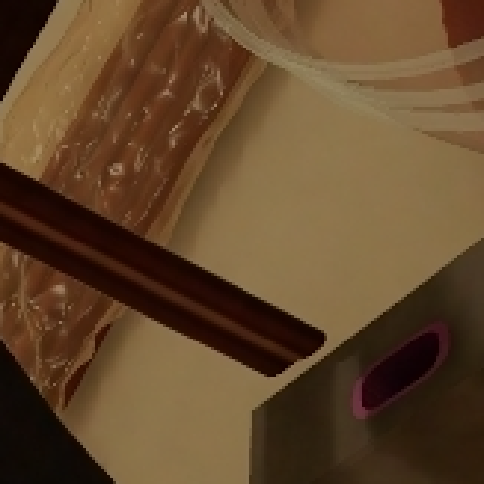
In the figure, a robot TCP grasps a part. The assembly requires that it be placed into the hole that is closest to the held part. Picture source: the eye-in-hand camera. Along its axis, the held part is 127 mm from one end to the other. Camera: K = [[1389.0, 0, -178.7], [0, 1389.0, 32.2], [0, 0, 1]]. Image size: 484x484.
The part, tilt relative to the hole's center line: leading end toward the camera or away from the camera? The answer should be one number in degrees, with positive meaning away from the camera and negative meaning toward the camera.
11
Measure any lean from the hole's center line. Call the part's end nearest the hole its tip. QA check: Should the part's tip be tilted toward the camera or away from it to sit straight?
The tip should be tilted 11° toward the camera.
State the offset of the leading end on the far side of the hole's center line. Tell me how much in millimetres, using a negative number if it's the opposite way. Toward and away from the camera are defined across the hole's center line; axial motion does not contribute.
7
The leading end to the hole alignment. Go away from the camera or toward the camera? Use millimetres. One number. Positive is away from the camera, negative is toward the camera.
-7
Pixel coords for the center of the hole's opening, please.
[399, 370]
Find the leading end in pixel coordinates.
[294, 354]
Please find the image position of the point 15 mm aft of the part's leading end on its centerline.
[132, 270]
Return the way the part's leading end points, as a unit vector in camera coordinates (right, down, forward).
[0.85, 0.45, 0.27]
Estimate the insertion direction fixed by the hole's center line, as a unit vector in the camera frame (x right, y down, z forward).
[0.87, 0.48, 0.08]
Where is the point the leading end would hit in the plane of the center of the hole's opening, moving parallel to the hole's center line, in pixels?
[337, 378]
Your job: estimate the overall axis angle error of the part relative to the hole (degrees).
11°
